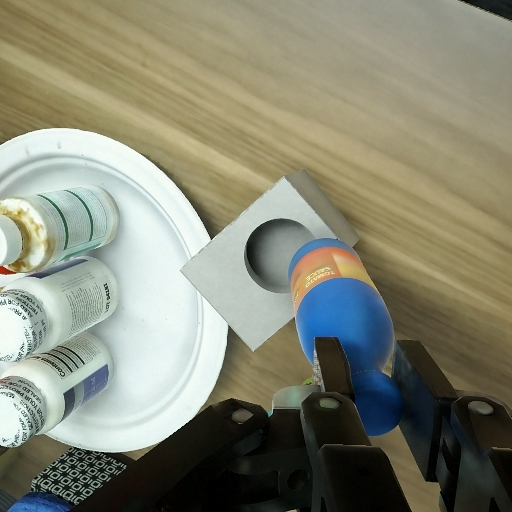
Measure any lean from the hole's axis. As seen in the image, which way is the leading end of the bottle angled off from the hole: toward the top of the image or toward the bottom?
top
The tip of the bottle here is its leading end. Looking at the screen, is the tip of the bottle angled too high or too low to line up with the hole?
Too high
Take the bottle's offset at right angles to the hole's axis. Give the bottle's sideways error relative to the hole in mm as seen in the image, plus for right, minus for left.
+19.0 mm
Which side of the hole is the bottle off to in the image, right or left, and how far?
Right, 19.0 mm
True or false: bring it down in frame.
False
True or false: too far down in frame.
True
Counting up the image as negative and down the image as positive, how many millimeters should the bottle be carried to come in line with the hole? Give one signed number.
-6.5 mm
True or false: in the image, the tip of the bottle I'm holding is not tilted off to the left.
False
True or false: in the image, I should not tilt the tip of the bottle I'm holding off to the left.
True
